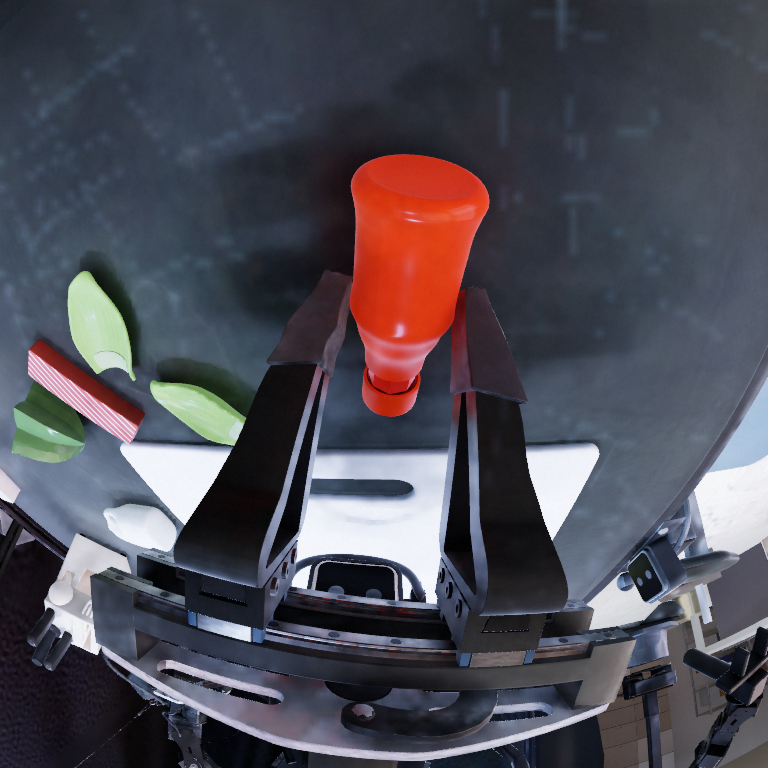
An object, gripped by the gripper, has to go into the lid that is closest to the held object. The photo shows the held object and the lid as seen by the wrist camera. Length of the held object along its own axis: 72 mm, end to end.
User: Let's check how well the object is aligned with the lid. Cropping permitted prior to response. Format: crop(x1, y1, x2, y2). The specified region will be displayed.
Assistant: crop(270, 240, 480, 450)
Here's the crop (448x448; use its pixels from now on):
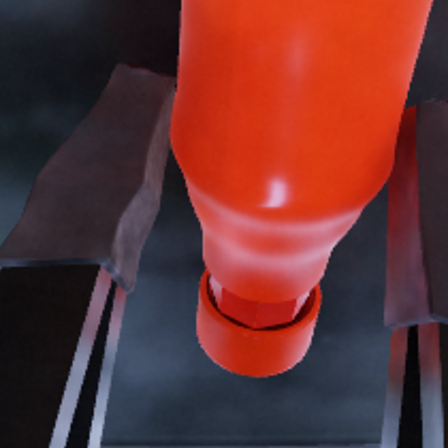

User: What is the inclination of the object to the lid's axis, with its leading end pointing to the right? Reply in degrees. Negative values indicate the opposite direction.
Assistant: 0

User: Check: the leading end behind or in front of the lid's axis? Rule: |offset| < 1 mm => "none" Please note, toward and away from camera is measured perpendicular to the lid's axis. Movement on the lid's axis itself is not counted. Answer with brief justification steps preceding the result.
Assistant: Leading end at (259, 288), lid at (261, 287)
Gap along the axis ≈ 3.8 mm
Pushed straight in, it lands at (256, 303)
Its miss has a component of 16.4 px toward the viewer
Scale that way ≈ 4.57 px/mm
Offset = 16.4 / 4.57 = 3.6 mm
Final answer: in front

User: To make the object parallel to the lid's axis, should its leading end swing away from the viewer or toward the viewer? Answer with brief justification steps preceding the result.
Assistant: If it were straight, the object would be seen about 42° from end-on
It's seen about 37° from end-on
Its rear end leans 42 - 37 = 5° toward the viewer, so its leading end points away from the viewer
Final answer: toward

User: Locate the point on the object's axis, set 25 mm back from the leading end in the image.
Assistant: (276, 178)

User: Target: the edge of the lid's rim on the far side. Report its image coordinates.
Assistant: (267, 250)

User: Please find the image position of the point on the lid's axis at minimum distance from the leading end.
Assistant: (263, 272)
